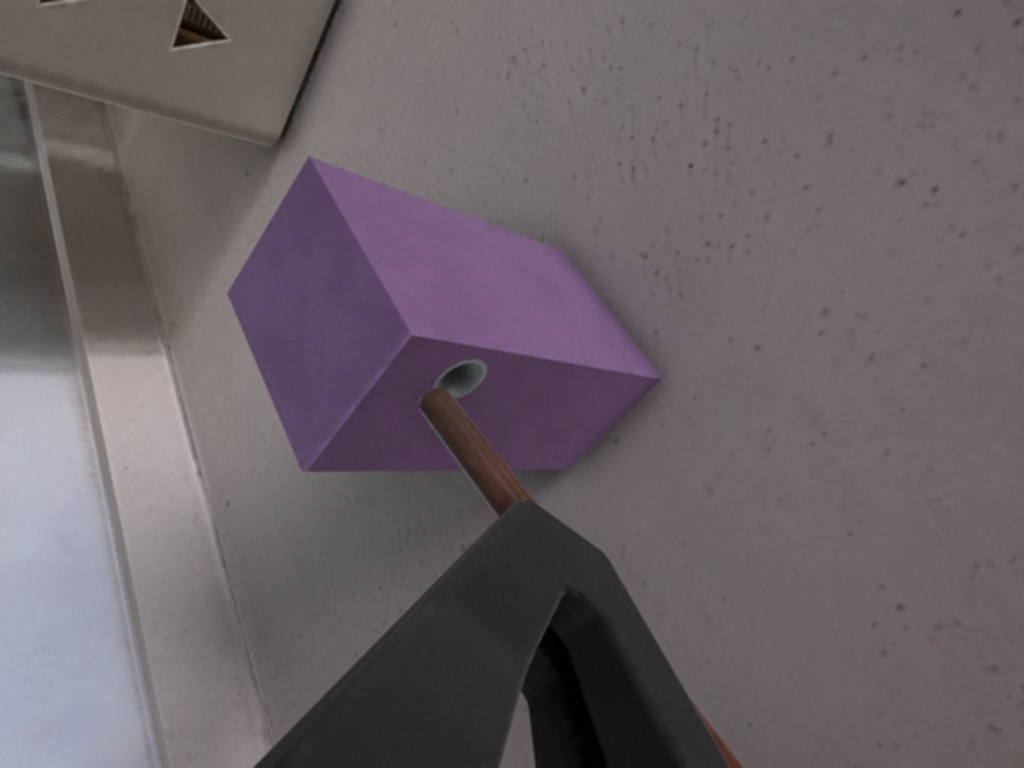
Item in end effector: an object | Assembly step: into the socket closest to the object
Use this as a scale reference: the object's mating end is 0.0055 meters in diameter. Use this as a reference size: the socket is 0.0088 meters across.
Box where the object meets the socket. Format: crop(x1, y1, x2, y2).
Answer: crop(210, 160, 560, 510)
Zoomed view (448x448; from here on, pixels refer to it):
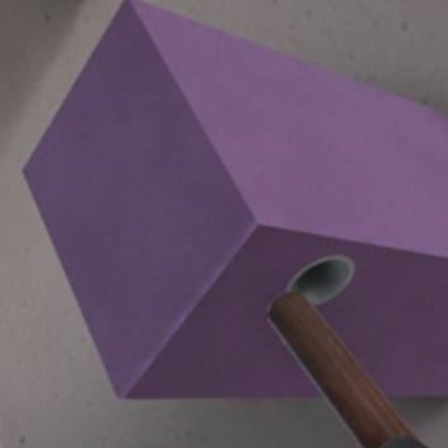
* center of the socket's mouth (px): (320, 282)
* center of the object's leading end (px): (281, 301)
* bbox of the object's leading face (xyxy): [263, 286, 299, 316]
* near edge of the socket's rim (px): (311, 266)
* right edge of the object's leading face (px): (299, 288)
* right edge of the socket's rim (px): (348, 265)
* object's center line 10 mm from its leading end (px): (334, 371)
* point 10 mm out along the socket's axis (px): (354, 339)
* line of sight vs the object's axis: 68°
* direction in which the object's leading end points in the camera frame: [-0.60, -0.74, 0.32]
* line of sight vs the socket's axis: 59°
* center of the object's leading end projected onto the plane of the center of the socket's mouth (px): (242, 231)
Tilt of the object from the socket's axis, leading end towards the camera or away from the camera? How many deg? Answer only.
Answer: towards, 9°
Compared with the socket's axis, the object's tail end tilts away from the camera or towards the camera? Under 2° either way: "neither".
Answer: away
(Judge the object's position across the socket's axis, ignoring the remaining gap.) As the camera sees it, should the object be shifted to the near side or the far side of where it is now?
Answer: the far side
